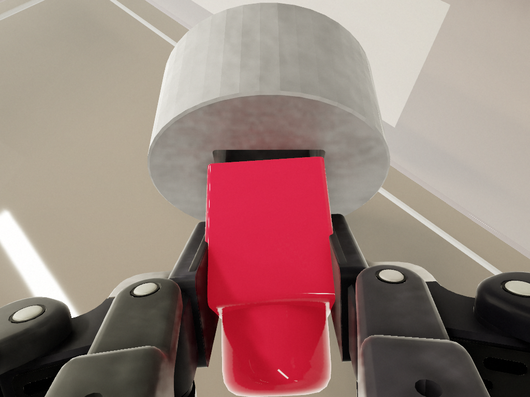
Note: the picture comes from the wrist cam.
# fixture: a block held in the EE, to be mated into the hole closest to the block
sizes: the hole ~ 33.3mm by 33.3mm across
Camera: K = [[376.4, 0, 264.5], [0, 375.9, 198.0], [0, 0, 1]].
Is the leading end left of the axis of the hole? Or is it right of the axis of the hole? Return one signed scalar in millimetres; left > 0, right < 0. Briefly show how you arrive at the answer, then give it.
Leading end at (268, 186), hole at (268, 181)
Gap along the axis ≈ 6.1 mm
Pushed straight in, it lands at (268, 170)
Its miss has a component of 0.2 px left
Scale that way ≈ 3.1 px/mm
Offset = 0.2 / 3.1 = 0.1 mm
=> 0.1

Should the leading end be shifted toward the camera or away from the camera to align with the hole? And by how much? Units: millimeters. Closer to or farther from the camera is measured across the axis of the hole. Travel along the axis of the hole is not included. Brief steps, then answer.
Leading end at (268, 186), hole at (268, 181)
Gap along the axis ≈ 6.1 mm
Pushed straight in, it lands at (268, 170)
Its miss has a component of 10.9 px toward the camera
Scale that way ≈ 1.76 px/mm
Offset = 10.9 / 1.76 = 6.2 mm
=> away, 6.2 mm

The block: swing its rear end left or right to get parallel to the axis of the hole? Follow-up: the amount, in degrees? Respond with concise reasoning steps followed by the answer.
Leading end at (268, 186)
50 mm back along its center line: (276, 364)
If it were straight, that would be at (269, 362)
The difference has a component of 6.8 px right
At about 4.11 px/mm, that's 6.8 / 4.11 = 1.7 mm
Its rear end leans asin(1.7 / 50) = 2° that way, so its leading end points left
=> left, 2°

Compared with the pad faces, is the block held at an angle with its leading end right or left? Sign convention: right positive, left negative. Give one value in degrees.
0

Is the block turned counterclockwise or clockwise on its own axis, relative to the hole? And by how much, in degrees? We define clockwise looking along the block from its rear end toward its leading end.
counterclockwise, 4°

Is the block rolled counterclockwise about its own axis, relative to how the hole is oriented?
yes

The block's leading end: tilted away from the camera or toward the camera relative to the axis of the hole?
toward

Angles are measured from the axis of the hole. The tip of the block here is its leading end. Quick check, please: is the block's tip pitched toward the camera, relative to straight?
Yes

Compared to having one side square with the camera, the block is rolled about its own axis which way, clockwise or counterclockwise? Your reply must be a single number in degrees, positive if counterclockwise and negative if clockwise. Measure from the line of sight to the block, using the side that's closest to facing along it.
2

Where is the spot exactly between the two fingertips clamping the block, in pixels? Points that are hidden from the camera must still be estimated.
(272, 249)

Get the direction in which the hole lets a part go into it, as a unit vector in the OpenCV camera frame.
[0.00, -0.85, 0.52]

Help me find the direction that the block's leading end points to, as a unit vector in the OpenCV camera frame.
[-0.04, -0.90, 0.44]
